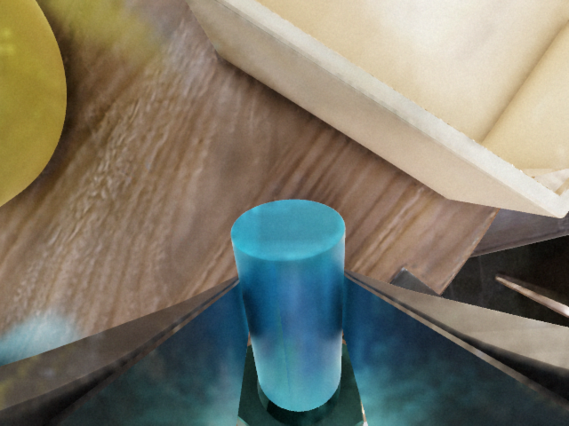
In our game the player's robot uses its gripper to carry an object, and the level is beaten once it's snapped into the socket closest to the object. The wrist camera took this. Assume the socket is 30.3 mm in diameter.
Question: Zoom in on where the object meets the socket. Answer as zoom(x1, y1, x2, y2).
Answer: zoom(160, 156, 430, 426)
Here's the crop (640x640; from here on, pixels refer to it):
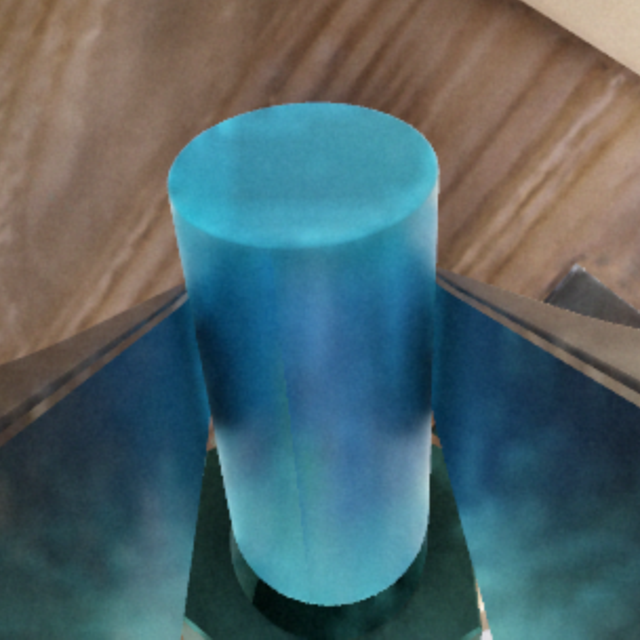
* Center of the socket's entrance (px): [327, 527]
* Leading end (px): [329, 502]
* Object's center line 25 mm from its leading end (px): [319, 385]
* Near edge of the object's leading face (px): [341, 607]
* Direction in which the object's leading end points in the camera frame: [0.07, 0.88, 0.48]
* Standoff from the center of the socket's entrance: 6.7 mm
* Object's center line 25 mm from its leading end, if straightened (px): [317, 396]
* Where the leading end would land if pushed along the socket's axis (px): [331, 526]
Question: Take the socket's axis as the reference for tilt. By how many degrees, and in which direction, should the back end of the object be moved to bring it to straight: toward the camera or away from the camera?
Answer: 4.1°, toward the camera
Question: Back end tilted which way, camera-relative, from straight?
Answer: Away from the camera.
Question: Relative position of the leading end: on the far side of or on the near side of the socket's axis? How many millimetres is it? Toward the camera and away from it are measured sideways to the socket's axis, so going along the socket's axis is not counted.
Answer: Far side, 0.1 mm
